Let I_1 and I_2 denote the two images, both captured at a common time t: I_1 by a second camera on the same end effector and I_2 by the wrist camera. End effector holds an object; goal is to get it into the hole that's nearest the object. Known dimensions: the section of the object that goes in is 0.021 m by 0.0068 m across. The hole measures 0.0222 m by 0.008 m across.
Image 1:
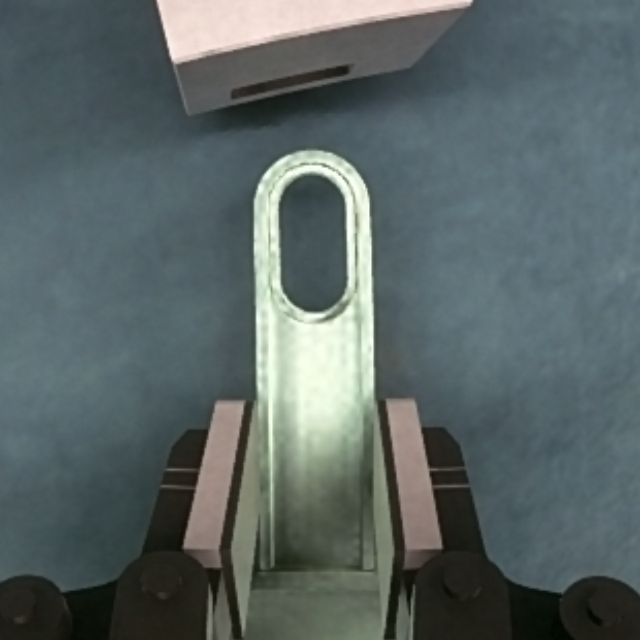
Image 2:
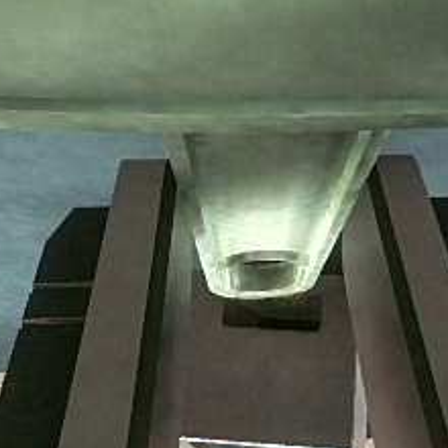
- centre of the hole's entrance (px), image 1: (292, 81)
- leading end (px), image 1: (310, 151)
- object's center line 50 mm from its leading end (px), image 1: (316, 425)
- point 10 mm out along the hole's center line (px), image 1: (306, 134)
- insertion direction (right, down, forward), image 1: [-0.24, -0.96, -0.10]
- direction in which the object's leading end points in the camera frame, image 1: [-0.03, -0.99, -0.12]
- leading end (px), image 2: (260, 282)
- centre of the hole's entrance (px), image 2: (272, 310)
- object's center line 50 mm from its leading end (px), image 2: (268, 199)
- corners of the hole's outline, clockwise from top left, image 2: (225, 290), (322, 295), (320, 332), (221, 326)
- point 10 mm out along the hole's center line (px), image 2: (263, 302)
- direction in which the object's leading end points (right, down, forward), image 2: [-0.12, 0.43, 0.90]
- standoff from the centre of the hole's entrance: 0.0126 m
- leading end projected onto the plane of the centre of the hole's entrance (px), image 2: (271, 294)
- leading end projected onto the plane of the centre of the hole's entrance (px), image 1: (292, 85)
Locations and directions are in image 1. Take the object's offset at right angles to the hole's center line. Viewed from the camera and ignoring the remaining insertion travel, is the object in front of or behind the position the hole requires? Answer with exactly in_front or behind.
behind
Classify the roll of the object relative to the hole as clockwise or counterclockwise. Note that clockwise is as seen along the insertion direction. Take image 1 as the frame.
counterclockwise
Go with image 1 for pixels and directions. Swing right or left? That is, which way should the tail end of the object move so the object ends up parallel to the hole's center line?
right
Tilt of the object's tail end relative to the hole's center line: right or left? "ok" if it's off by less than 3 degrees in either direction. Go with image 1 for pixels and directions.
left
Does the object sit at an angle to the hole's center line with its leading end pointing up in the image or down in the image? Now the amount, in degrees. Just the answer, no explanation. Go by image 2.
down, 1 degree
